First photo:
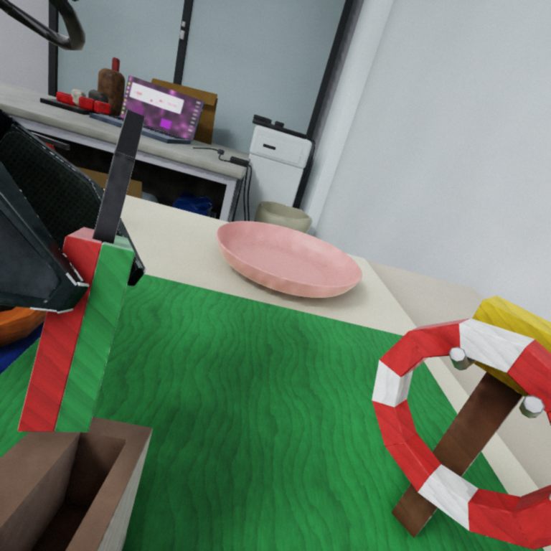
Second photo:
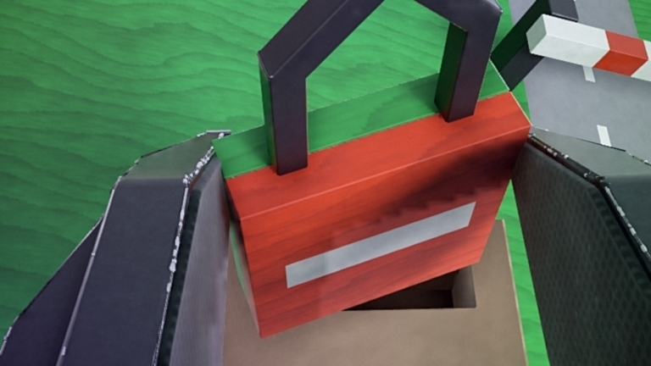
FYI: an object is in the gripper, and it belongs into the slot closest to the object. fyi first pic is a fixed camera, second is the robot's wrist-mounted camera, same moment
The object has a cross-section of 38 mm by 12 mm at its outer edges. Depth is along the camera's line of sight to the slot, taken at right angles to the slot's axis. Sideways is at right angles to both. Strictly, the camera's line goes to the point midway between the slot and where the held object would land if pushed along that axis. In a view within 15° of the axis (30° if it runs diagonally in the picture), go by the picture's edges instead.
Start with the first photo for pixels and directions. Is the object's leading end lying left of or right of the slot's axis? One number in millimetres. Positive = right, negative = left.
-6.2
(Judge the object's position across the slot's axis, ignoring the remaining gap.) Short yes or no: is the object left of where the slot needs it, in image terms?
Yes
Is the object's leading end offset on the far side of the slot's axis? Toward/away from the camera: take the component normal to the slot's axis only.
yes
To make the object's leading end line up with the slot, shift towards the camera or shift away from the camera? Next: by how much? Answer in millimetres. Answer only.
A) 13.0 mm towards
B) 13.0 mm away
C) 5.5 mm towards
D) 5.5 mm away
C
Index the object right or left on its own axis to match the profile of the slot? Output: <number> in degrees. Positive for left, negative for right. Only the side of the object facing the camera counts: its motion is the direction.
+19.3
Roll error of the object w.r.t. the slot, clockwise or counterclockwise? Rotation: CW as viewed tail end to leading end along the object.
counterclockwise
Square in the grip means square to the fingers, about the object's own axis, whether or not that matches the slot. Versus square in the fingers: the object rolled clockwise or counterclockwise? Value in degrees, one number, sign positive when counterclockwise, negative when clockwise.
+19.3
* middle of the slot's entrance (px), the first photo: (72, 481)
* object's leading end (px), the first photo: (66, 387)
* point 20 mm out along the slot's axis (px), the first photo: (91, 403)
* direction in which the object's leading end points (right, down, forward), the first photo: [-0.27, 0.96, 0.05]
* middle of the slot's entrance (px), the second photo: (369, 277)
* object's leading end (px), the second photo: (359, 267)
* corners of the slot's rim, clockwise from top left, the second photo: (267, 247), (468, 243), (477, 308), (266, 312)
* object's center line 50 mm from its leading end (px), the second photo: (378, 68)
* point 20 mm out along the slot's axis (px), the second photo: (376, 228)
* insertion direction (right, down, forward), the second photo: [-0.01, 0.52, 0.86]
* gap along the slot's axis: 20.8 mm
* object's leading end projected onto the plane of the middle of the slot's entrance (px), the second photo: (354, 315)
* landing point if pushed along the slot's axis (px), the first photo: (47, 466)
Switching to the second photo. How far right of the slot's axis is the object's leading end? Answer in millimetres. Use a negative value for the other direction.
-2.0
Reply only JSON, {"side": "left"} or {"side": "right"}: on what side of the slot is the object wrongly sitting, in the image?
{"side": "left"}
